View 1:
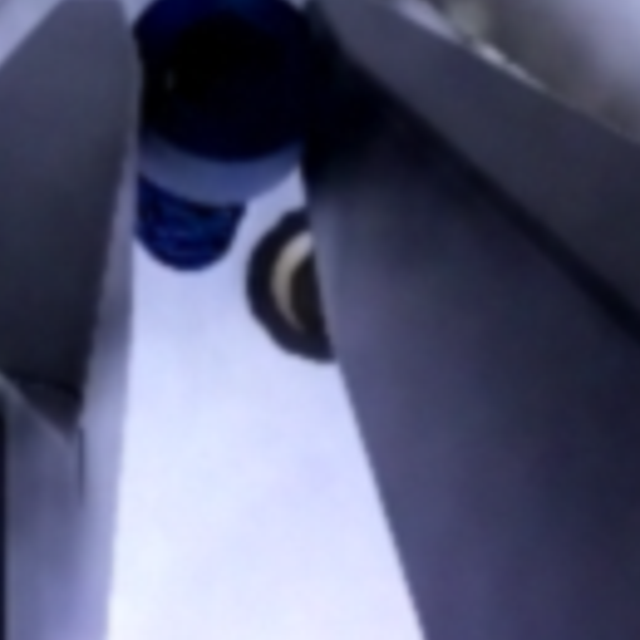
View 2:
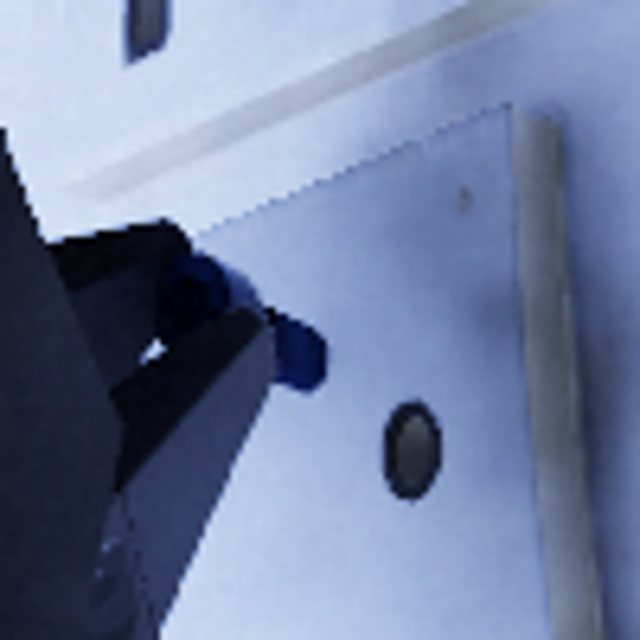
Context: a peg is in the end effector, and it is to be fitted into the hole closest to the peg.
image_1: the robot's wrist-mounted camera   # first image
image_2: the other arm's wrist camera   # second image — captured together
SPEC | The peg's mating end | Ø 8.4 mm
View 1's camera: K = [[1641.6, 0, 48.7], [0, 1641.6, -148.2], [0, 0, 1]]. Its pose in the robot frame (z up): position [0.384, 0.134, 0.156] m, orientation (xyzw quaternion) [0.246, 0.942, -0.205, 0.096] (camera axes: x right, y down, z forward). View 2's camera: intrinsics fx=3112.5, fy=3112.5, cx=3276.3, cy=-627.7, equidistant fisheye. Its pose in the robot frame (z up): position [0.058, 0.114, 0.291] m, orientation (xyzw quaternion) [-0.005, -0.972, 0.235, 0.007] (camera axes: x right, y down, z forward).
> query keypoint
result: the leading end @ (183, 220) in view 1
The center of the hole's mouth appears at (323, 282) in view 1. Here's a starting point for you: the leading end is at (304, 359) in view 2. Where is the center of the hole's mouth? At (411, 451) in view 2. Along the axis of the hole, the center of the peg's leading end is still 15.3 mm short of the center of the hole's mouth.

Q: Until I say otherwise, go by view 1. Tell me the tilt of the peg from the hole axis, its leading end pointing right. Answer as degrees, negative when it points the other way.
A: -17

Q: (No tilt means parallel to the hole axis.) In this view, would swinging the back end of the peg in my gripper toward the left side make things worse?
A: No

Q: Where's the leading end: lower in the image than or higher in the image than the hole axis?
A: Higher

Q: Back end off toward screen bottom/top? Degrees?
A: Toward screen top, 10°

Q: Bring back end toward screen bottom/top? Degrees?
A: Toward screen bottom, 10°

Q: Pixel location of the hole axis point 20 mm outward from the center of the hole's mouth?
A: (287, 253)

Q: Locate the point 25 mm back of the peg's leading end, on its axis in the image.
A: (215, 94)

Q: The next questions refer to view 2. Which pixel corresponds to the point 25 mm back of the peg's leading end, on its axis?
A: (202, 314)

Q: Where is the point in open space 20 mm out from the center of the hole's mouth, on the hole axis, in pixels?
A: (296, 414)

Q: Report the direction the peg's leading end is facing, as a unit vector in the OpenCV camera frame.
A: [-0.35, 0.46, 0.82]

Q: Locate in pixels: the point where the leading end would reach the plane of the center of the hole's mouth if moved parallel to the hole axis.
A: (391, 388)

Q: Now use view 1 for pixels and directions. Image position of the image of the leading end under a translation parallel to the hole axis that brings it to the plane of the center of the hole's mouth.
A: (220, 245)

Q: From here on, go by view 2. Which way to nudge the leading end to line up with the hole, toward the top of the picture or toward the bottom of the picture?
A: Down

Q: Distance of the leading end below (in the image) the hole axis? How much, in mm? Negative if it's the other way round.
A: -6.7

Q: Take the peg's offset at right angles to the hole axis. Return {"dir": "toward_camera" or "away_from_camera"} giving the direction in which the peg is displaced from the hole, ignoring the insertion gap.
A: {"dir": "away_from_camera"}

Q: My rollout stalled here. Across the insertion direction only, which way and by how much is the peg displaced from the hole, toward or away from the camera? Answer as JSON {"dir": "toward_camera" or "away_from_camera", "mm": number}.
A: {"dir": "away_from_camera", "mm": 6.3}
